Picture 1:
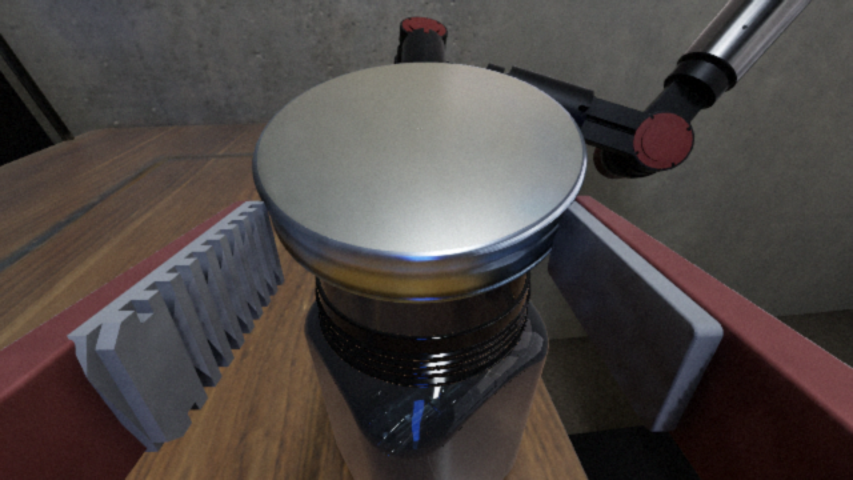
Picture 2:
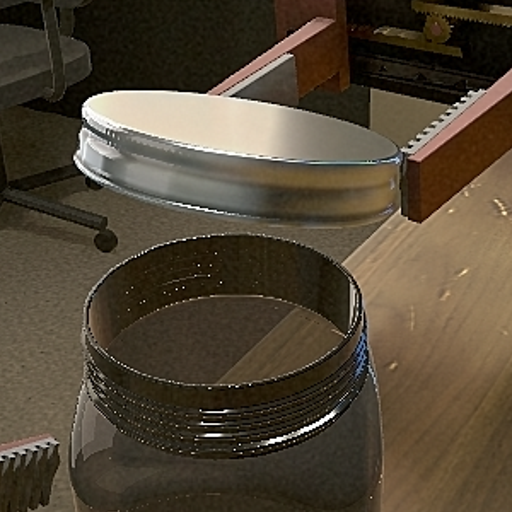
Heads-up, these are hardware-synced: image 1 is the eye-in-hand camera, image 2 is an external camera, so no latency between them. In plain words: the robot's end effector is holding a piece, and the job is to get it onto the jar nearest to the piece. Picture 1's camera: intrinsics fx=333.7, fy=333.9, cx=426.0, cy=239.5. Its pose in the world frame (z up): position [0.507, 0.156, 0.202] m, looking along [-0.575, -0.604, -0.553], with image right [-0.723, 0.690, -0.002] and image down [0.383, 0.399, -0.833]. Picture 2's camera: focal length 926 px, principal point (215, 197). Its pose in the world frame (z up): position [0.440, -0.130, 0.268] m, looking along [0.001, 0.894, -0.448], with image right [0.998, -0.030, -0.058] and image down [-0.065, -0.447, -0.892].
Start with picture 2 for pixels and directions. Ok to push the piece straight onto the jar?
Not yet. Tilt the piece's top 12° left and 12° closer to the camera, pivoting on its lower end. Move the piece 4.8 mm left and 5.8 mm closer to the camera. Then slide it straight on.
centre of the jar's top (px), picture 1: (423, 255)
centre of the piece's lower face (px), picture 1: (423, 178)
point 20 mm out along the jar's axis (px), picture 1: (422, 207)
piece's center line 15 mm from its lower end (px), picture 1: (421, 132)
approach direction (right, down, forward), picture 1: [0.00, 0.83, 0.55]
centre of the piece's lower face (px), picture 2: (233, 179)
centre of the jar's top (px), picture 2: (222, 300)
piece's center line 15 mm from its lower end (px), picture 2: (242, 124)
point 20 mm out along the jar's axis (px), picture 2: (218, 236)
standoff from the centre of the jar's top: 33.5 mm
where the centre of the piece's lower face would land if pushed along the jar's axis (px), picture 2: (239, 288)
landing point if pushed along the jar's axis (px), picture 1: (423, 268)
